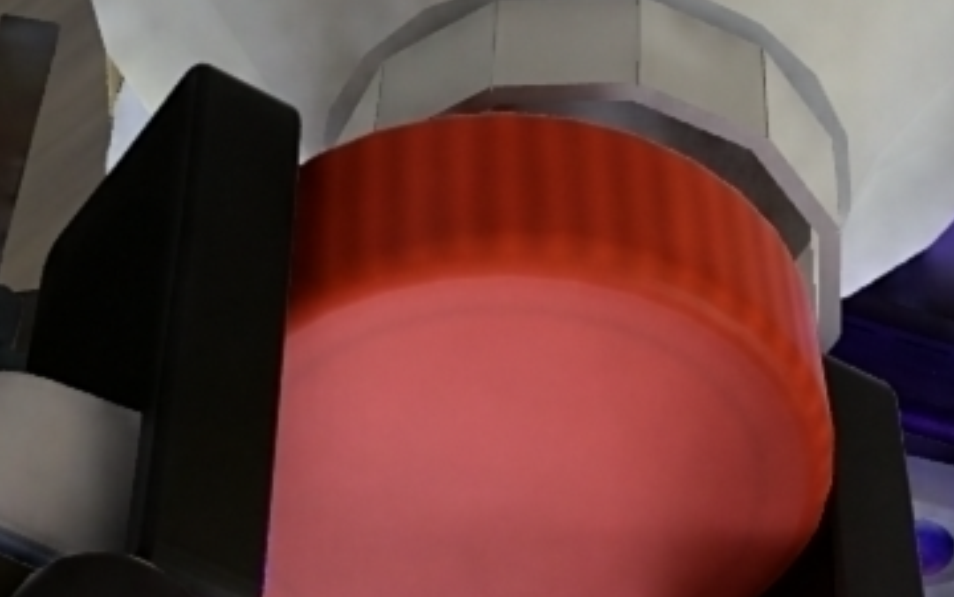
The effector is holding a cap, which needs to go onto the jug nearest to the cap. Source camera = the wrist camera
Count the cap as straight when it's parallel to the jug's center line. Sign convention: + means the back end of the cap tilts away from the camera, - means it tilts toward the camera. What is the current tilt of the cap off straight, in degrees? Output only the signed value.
+2
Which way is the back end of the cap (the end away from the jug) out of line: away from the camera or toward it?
Away from the camera
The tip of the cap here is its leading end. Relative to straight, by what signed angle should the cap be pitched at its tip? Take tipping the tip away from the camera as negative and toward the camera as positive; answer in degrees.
-2°
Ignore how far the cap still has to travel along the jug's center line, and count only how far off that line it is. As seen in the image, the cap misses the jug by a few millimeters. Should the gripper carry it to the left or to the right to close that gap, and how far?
To the right, 5 mm
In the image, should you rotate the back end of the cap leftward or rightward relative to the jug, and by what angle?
Leftward, 4°
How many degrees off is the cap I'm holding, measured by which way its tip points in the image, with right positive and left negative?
-4°
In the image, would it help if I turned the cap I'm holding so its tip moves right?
Yes
